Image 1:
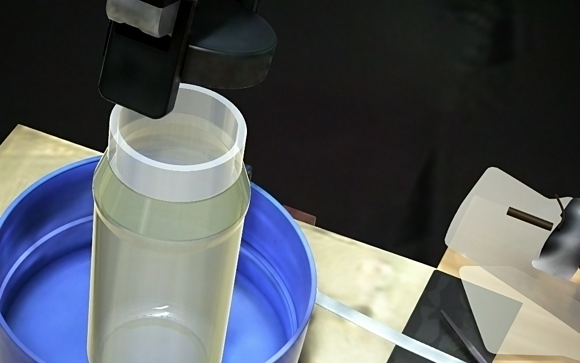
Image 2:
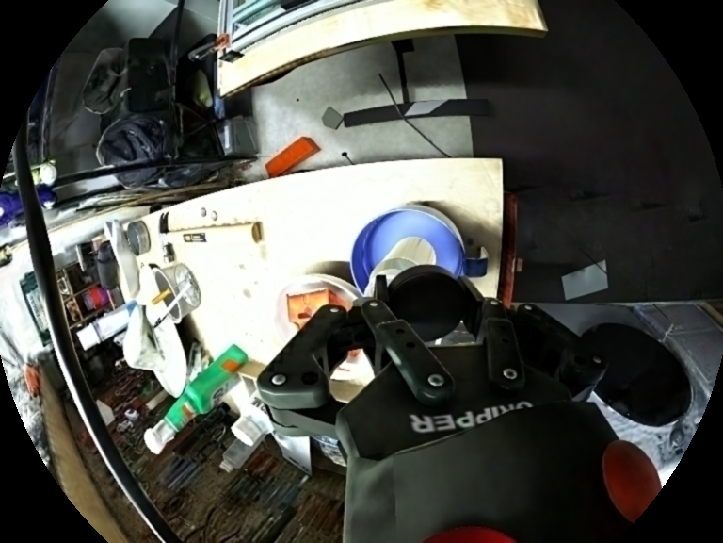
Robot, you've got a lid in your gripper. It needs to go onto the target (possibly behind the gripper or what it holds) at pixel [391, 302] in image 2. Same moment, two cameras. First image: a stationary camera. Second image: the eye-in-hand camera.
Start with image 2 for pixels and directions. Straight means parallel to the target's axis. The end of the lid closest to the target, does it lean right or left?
It leans left.
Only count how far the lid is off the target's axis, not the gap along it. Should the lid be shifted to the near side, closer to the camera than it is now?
No
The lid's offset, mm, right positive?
19 mm
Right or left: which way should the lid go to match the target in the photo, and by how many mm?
Left, 19 mm
